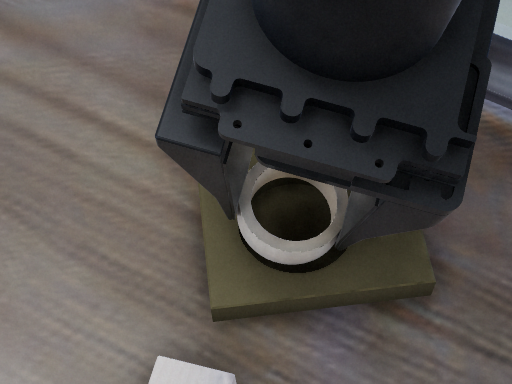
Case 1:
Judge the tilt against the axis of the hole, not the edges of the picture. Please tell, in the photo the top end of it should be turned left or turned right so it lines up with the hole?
left
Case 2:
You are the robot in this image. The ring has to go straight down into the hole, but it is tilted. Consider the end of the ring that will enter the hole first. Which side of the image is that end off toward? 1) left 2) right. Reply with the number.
1
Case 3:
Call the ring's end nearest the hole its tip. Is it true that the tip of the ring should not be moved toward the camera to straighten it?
No
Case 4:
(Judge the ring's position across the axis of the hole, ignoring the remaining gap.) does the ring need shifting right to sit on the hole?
yes
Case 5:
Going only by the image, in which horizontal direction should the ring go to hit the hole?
Rightward
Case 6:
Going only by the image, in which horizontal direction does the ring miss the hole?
Leftward
